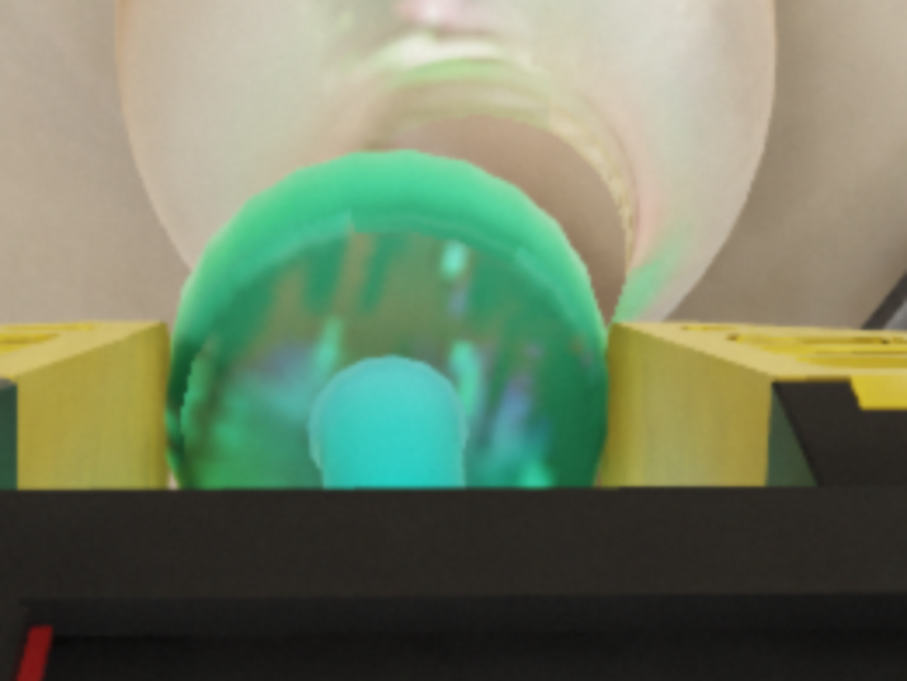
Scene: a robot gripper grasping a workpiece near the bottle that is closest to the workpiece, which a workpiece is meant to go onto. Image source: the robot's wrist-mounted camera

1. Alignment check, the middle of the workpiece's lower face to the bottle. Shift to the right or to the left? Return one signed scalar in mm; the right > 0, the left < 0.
7
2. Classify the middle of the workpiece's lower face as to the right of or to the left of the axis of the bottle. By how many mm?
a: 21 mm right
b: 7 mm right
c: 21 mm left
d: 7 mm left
d
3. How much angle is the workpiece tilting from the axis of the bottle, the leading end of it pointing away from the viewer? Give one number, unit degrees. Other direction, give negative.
0
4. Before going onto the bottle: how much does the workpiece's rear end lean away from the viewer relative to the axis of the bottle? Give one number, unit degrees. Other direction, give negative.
0
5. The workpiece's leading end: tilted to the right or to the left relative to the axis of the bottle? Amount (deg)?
Right, 1 deg
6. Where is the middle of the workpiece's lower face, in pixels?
[388, 351]
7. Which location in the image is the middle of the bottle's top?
[475, 262]
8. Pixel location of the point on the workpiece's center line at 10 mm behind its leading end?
[388, 411]
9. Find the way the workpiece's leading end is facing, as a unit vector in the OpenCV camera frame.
[-0.09, -0.19, 0.98]
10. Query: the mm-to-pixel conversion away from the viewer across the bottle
12.0
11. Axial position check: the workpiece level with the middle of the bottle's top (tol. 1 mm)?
No
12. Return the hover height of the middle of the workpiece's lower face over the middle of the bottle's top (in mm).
11 mm
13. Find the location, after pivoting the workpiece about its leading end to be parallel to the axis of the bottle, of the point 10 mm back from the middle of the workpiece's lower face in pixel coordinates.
[391, 411]
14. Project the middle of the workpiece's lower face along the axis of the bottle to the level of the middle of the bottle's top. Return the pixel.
[385, 292]
